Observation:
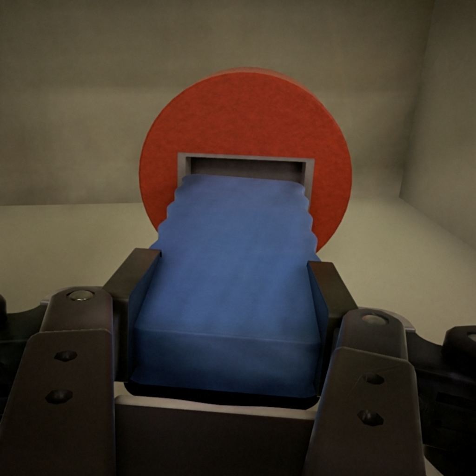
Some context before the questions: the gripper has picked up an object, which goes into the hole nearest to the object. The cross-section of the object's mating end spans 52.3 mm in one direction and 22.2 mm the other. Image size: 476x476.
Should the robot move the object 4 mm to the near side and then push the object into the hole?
Not yet. Tilt the object's rear end 3.3° to the near side, pivoting on its leading end. Then make that move, and slide it straight in.
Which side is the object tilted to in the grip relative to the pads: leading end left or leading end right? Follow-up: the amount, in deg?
0.8° right
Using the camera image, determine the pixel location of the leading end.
[241, 200]
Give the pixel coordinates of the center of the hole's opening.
[244, 185]
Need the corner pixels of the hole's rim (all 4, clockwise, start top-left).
[184, 156], [306, 161], [301, 213], [185, 207]
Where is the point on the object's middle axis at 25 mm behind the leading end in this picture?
[238, 224]
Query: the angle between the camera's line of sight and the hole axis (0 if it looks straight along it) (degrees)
17.6
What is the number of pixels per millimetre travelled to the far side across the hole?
2.1
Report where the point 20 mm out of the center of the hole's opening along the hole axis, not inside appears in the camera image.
[242, 199]
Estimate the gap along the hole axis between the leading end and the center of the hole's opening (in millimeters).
9
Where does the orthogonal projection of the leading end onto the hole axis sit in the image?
[243, 191]
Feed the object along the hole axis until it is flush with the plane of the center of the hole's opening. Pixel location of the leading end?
[242, 193]
